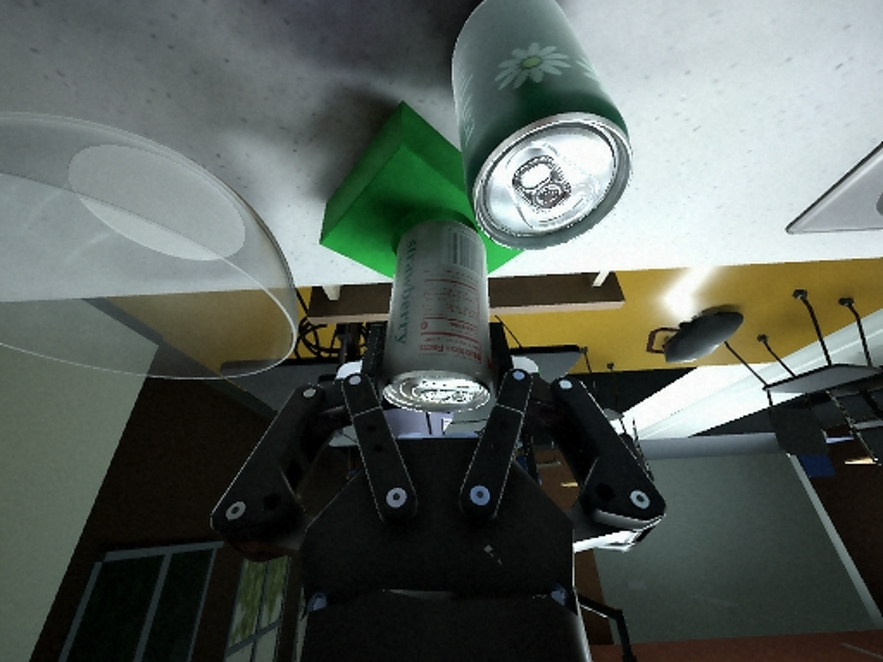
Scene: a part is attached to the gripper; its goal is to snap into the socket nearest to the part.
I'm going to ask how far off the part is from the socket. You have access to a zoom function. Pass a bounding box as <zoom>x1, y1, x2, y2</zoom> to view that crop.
<zoom>310, 130, 600, 420</zoom>
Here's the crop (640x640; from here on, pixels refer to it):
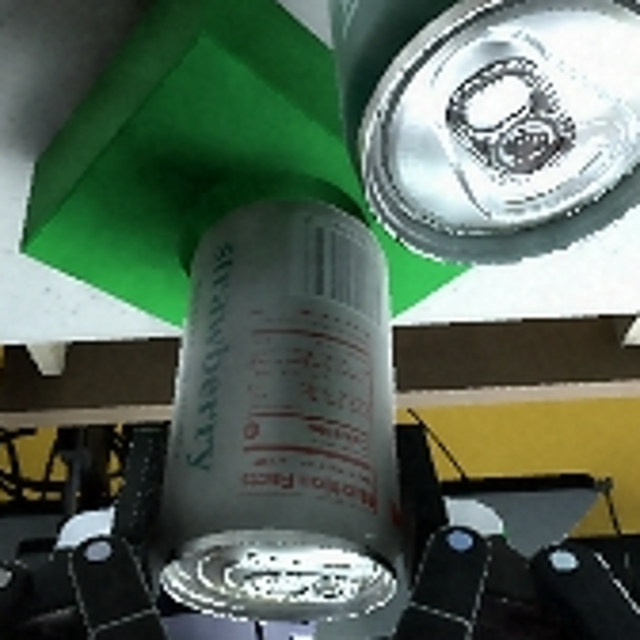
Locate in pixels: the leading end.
[290, 255]
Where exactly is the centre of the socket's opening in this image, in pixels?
[274, 249]
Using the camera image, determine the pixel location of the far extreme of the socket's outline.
[278, 311]
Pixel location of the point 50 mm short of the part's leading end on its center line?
[285, 391]
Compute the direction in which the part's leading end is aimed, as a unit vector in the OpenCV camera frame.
[0.03, -0.86, 0.51]
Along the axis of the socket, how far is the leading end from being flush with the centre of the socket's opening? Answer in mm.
4 mm
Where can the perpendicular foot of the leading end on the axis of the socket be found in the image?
[274, 257]
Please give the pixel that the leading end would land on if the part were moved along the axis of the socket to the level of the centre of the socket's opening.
[289, 246]
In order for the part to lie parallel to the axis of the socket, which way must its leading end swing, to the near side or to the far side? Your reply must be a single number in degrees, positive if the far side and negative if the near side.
-1
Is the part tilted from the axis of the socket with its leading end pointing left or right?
right
